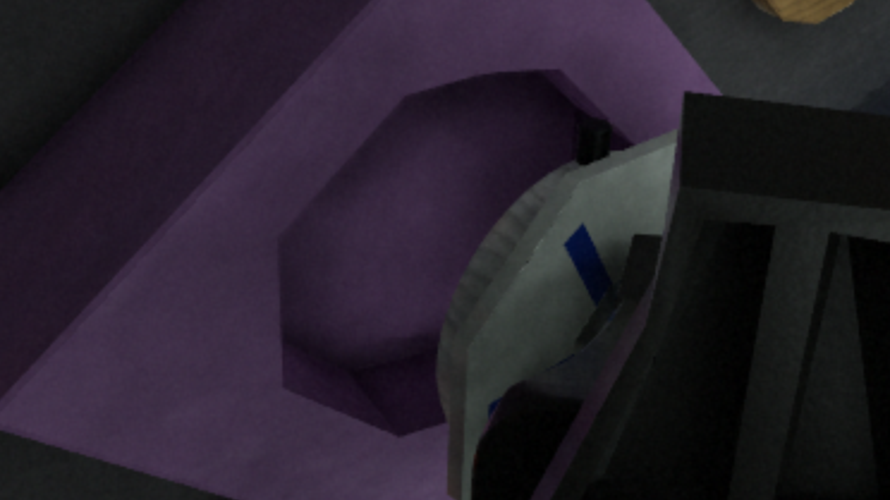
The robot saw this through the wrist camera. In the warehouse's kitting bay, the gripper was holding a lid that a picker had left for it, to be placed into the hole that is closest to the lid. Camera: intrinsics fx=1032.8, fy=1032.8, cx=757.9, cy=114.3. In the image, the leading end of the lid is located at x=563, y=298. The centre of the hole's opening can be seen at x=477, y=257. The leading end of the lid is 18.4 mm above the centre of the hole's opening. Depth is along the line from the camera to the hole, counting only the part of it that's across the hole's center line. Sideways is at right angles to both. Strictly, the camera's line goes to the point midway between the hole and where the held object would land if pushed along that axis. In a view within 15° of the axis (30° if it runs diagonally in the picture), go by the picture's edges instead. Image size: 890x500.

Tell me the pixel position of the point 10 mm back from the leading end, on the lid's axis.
x=600, y=320

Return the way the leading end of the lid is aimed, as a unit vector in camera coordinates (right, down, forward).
[-0.80, -0.34, 0.49]

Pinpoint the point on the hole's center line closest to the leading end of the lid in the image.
x=526, y=302

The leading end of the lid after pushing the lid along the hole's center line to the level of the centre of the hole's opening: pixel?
x=514, y=253

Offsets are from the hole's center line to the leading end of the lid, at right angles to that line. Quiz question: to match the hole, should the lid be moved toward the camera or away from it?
Toward it

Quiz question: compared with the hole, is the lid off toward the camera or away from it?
Away from it

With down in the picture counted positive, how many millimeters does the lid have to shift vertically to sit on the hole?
5 mm

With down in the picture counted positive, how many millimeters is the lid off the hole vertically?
-5 mm

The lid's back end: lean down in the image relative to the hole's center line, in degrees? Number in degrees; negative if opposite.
-9

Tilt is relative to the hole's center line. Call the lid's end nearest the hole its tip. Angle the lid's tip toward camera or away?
away
